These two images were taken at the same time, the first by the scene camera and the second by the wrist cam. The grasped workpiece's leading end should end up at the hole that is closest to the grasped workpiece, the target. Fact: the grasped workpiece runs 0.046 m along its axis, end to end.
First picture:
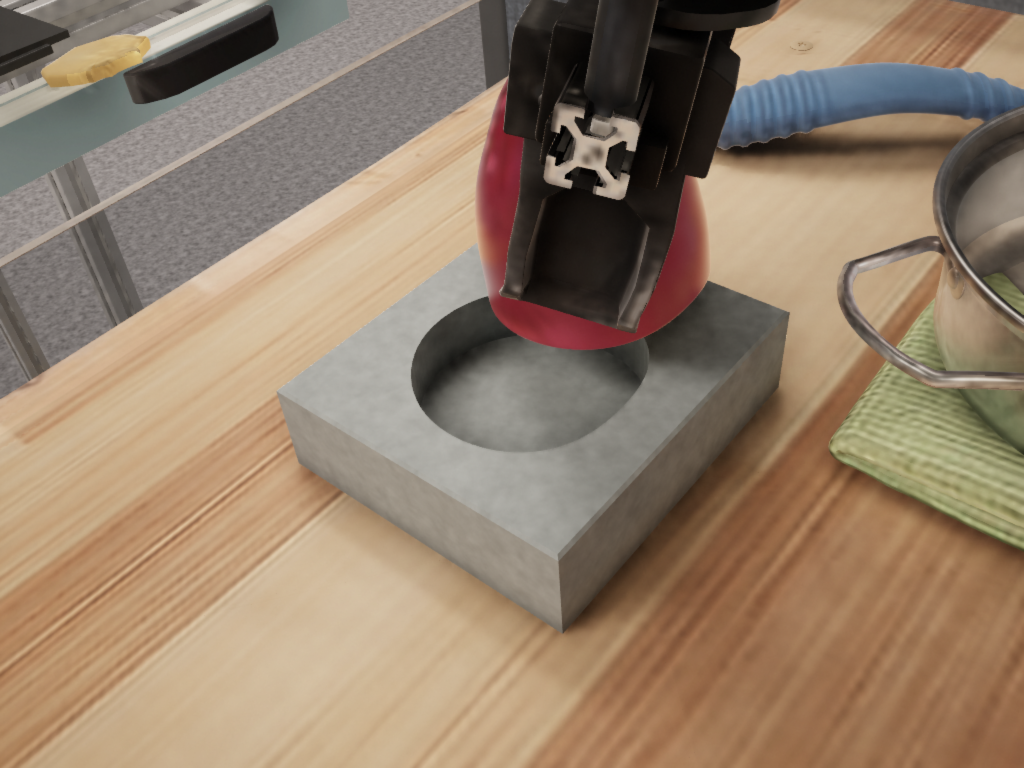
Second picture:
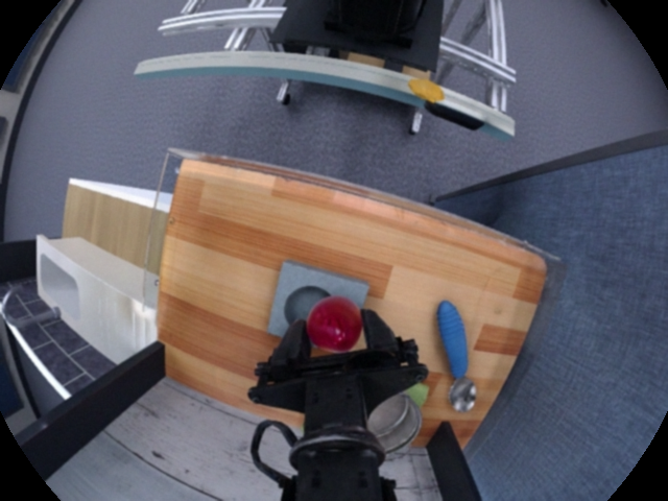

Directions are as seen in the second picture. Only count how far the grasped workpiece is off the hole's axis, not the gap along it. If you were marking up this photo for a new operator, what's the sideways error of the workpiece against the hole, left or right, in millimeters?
Right, 21.1 mm

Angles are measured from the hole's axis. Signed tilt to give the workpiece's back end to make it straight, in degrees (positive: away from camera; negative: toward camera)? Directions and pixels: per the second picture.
+5.7°

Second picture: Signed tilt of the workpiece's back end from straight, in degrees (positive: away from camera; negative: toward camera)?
-5.7°

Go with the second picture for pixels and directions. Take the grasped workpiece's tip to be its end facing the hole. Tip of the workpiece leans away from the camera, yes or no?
Yes
